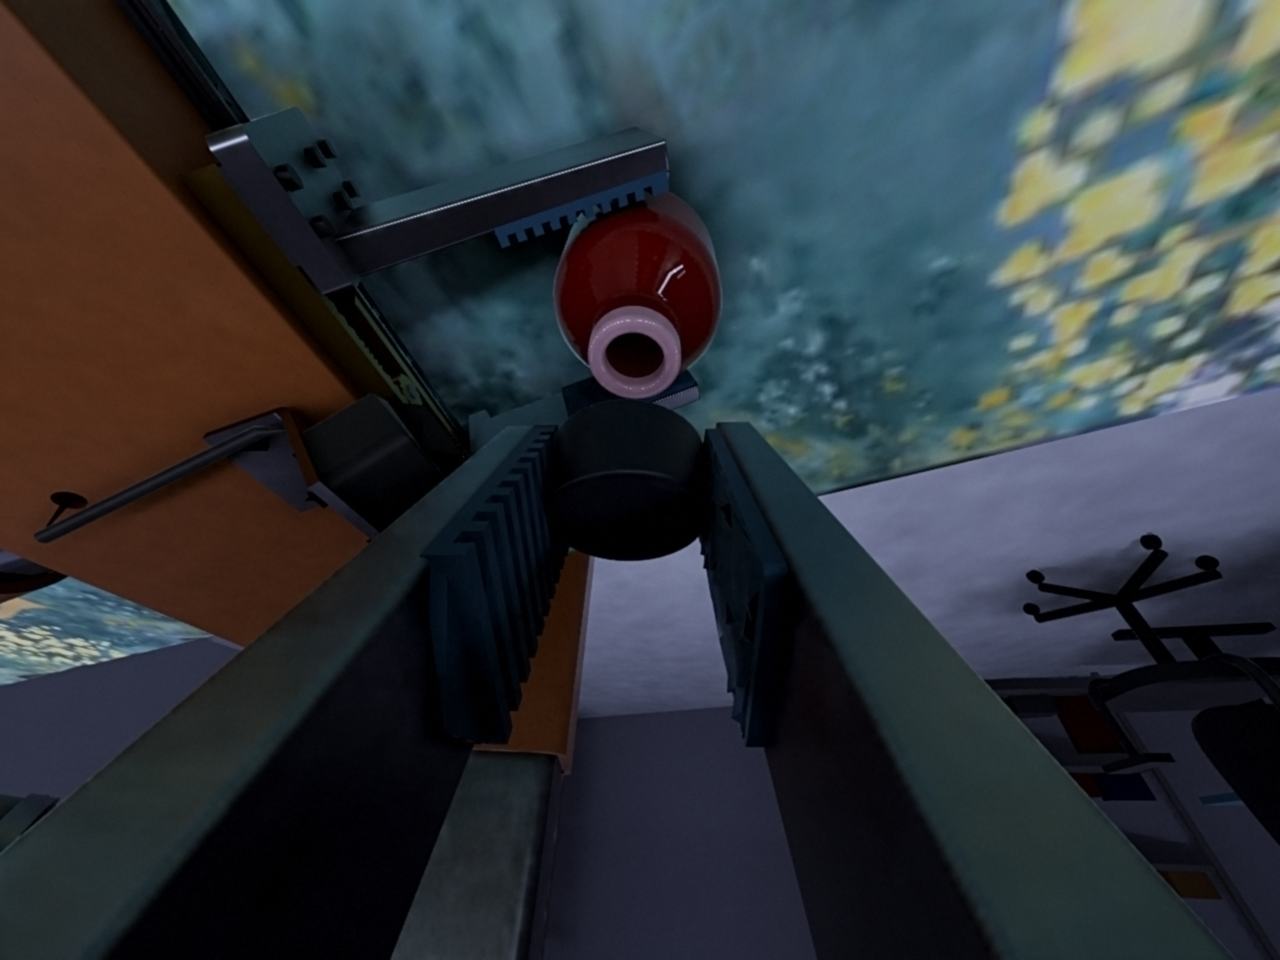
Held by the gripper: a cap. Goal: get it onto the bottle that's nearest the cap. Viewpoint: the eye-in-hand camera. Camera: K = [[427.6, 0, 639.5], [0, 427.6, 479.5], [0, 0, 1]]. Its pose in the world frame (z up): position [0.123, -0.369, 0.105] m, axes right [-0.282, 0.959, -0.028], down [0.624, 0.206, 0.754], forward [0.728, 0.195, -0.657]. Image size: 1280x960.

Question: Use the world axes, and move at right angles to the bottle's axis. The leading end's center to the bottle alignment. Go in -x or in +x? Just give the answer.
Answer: +x

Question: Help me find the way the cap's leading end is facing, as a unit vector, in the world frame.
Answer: [-0.03, -0.02, -1.00]

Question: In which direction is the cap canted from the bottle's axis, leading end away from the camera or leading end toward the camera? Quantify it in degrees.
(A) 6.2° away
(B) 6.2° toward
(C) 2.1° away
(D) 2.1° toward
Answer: D

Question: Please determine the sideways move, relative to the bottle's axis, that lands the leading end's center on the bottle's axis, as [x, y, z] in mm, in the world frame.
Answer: [4.1, 0.8, 0.0]

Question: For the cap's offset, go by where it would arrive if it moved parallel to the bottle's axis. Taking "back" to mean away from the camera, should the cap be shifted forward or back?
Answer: back

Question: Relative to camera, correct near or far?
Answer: Far
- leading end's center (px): [628, 456]
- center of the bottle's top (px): [633, 362]
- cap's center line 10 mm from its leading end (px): [626, 503]
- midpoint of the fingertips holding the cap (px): [629, 487]
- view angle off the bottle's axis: 33.7°
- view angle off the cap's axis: 48.0°
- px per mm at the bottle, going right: 4.3
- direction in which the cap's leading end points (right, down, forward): [0.01, -0.78, 0.63]
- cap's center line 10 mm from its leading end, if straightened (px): [625, 502]
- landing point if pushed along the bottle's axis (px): [635, 347]
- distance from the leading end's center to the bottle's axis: 4.1 mm
